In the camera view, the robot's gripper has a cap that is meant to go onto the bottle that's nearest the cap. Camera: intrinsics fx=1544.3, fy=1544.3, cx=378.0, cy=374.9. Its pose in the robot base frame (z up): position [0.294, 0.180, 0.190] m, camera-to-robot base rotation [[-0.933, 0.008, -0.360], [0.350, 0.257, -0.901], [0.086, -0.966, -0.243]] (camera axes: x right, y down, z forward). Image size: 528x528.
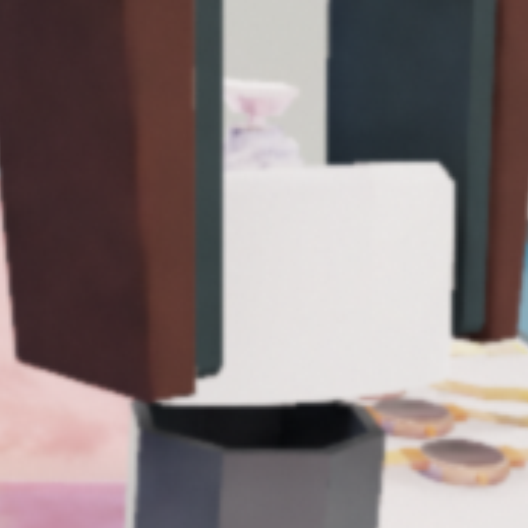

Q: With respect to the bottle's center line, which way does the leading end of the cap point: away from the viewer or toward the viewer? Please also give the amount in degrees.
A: toward, 8°

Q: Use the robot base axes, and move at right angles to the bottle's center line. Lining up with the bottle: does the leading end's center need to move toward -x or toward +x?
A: +x

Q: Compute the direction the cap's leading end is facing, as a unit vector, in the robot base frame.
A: [-0.09, 0.17, -0.98]

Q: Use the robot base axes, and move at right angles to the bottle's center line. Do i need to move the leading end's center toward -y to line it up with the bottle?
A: yes

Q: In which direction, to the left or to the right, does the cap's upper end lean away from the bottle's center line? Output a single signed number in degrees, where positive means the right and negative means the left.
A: -8

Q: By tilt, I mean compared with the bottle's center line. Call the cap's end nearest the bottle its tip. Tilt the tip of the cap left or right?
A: Left

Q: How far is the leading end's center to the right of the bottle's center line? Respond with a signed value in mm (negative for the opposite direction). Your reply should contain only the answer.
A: 3.2

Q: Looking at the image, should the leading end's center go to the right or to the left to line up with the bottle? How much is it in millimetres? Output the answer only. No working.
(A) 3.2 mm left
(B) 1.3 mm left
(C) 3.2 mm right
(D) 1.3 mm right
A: A

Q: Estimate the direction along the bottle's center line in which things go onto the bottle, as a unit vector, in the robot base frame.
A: [0.00, 0.00, -1.00]

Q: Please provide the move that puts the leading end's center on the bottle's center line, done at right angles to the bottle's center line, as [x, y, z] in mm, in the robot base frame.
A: [3.0, -1.1, 0.0]

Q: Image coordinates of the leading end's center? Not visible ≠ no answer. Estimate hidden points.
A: (294, 383)

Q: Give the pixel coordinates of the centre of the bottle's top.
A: (256, 417)

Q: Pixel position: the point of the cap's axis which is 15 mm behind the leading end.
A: (283, 214)

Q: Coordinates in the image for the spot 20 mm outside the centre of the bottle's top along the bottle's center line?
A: (271, 196)

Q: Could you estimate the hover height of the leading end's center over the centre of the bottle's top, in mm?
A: 3.5 mm

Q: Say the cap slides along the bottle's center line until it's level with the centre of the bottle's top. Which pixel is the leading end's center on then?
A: (291, 420)
